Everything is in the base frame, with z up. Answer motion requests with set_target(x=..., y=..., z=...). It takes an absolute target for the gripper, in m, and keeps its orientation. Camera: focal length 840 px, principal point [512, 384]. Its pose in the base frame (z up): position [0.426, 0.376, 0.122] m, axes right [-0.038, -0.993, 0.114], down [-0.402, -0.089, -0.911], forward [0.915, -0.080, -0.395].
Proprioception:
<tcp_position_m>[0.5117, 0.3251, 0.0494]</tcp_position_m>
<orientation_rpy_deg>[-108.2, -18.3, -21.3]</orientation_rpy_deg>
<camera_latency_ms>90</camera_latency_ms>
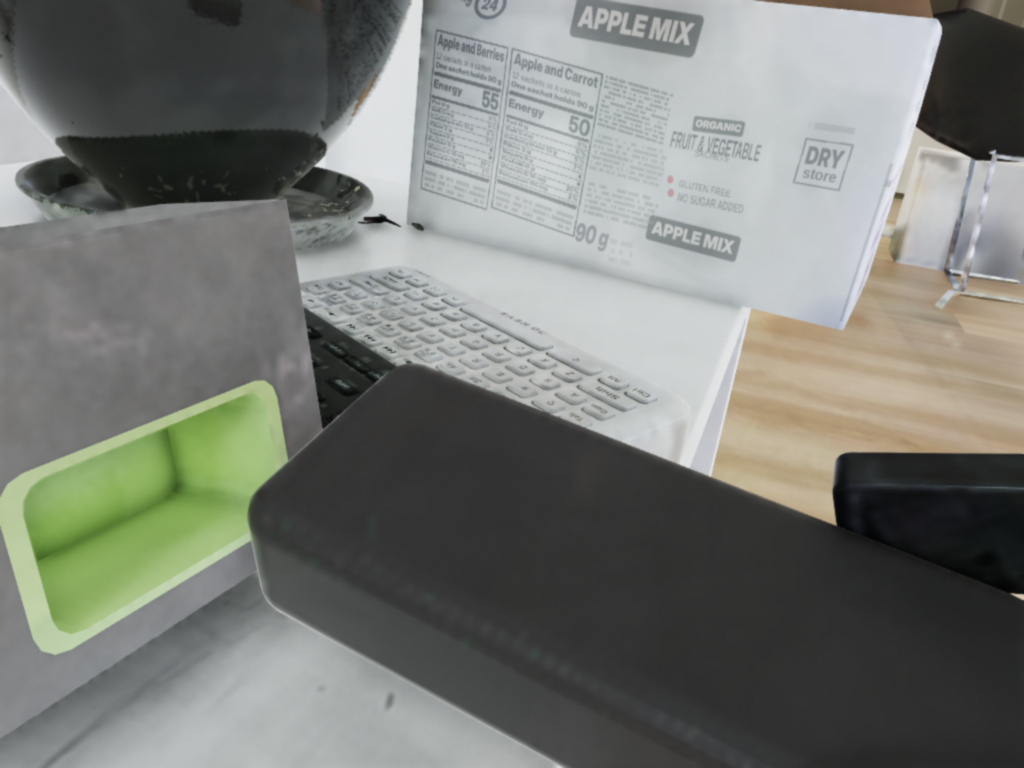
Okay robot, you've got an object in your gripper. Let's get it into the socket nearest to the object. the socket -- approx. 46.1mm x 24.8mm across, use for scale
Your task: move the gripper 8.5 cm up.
set_target(x=0.5117, y=0.3251, z=0.1344)

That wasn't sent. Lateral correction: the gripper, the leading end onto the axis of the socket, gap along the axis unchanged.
set_target(x=0.4952, y=0.3350, z=0.0489)
